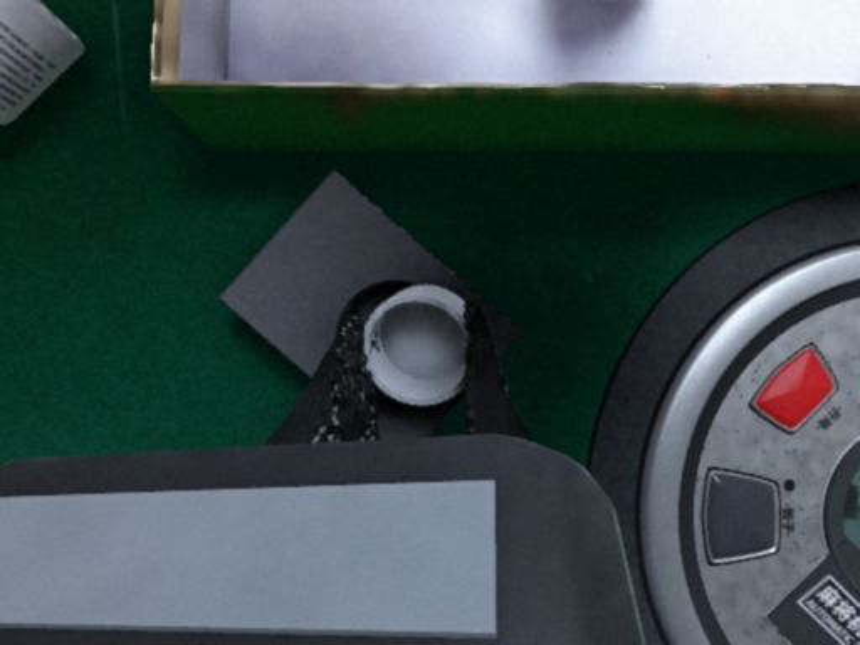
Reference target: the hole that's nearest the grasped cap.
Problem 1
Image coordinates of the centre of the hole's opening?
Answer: (394, 338)
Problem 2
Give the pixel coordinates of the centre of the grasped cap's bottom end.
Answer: (427, 334)
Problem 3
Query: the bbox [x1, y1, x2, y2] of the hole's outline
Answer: [335, 280, 453, 398]
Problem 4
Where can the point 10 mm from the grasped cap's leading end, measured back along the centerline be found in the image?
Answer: (421, 345)
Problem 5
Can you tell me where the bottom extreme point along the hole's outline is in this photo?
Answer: (394, 398)
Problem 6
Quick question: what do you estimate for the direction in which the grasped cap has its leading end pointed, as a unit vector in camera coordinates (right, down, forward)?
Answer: [0.17, -0.26, 0.95]
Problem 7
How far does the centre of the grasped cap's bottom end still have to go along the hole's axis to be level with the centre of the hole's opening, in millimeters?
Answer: Unclear when looking along the axis: probably 4 to 21 mm. A look from the side would help.
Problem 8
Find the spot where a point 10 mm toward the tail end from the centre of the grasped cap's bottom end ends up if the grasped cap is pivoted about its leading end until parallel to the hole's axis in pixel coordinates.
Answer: (428, 334)
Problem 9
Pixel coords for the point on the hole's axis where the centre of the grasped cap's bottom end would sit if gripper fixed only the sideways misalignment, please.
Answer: (393, 338)
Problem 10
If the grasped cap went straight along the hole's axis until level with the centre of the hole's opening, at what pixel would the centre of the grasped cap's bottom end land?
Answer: (427, 335)
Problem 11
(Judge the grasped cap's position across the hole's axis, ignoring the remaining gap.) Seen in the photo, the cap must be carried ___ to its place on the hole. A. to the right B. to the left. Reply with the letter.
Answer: B
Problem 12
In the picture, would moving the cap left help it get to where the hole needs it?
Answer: Yes
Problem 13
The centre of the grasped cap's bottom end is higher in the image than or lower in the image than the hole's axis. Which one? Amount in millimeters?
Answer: 1.1 mm higher
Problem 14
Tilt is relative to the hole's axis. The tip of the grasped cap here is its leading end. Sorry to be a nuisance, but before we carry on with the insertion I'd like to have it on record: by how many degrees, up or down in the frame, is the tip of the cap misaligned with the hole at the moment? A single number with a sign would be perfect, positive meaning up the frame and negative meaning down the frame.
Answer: +17°
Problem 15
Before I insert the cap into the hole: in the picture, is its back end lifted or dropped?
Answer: Dropped
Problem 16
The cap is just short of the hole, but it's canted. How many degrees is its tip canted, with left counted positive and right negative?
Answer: -11°
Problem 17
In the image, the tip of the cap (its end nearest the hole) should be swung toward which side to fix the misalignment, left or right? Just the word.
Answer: left
